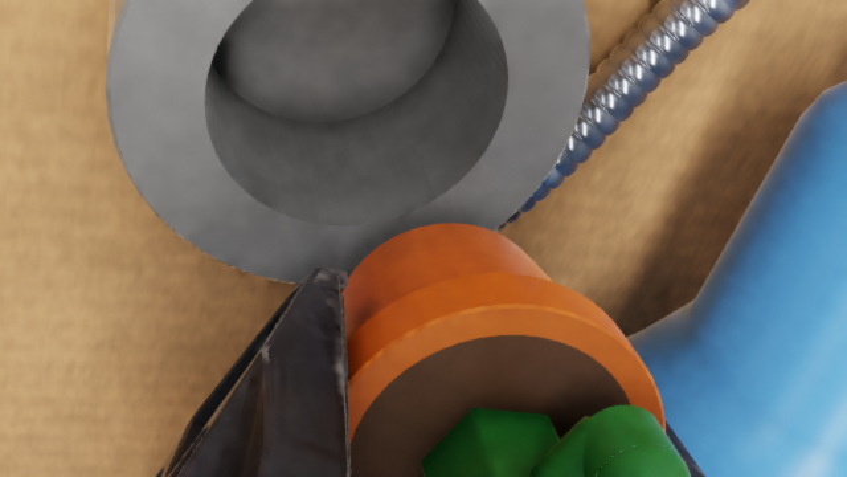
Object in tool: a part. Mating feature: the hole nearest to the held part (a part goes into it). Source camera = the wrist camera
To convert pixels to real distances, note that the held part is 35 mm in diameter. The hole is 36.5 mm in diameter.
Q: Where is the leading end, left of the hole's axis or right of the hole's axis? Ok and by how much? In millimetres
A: 0.4 mm right
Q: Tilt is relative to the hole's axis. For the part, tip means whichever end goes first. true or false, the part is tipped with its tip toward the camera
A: false
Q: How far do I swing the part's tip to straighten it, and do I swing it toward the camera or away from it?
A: 15°, toward the camera
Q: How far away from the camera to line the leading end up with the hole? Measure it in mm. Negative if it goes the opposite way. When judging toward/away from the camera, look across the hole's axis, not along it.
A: -24.5
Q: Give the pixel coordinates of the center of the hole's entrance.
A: (361, 103)
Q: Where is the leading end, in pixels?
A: (442, 322)
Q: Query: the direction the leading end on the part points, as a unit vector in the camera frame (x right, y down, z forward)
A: [-0.16, -0.40, 0.90]
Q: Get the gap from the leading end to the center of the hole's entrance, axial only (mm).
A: 14.9
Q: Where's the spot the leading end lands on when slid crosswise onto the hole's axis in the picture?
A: (385, 173)
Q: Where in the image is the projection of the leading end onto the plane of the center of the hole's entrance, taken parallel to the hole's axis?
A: (415, 248)
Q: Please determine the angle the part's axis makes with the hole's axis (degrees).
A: 15
